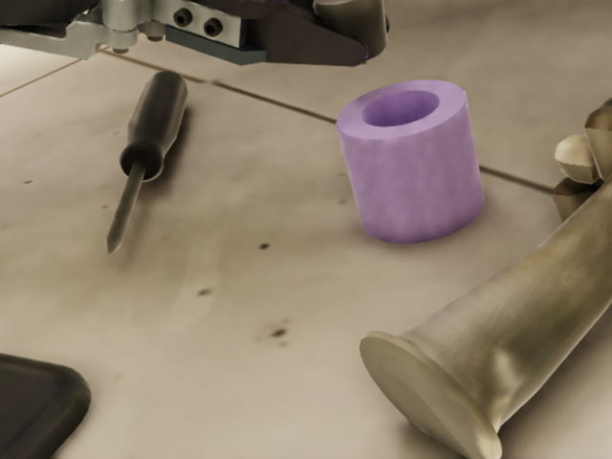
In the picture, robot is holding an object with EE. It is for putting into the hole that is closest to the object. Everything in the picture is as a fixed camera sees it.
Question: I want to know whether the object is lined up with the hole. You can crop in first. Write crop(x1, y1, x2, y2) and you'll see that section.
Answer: crop(260, 0, 470, 210)
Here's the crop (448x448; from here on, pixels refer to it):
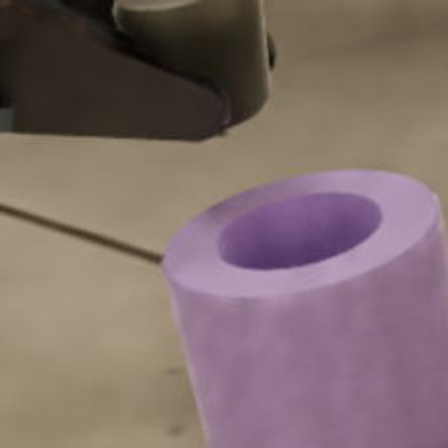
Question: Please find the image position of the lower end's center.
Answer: (211, 112)
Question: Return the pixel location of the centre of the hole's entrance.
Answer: (298, 230)
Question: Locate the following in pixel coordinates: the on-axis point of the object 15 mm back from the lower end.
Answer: (189, 10)
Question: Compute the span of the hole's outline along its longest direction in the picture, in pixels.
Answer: 170 px
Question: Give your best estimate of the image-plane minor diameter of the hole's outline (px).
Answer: 69 px
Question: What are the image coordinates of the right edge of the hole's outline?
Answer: (382, 210)
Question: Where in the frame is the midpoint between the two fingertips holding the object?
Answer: (254, 89)
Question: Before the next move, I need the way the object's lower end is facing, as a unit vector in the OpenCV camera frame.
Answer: [0.24, 0.83, 0.50]
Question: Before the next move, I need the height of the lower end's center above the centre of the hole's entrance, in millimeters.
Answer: 13 mm
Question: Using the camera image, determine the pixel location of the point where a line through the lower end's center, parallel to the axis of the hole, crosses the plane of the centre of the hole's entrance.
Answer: (231, 198)
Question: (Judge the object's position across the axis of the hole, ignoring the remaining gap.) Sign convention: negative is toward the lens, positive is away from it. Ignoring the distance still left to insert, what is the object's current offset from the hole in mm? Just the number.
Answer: 17
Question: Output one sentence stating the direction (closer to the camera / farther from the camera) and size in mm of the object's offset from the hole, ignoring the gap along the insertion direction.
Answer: The object is 17 mm farther from the camera.
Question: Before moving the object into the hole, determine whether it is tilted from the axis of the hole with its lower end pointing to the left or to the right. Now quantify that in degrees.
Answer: 0°
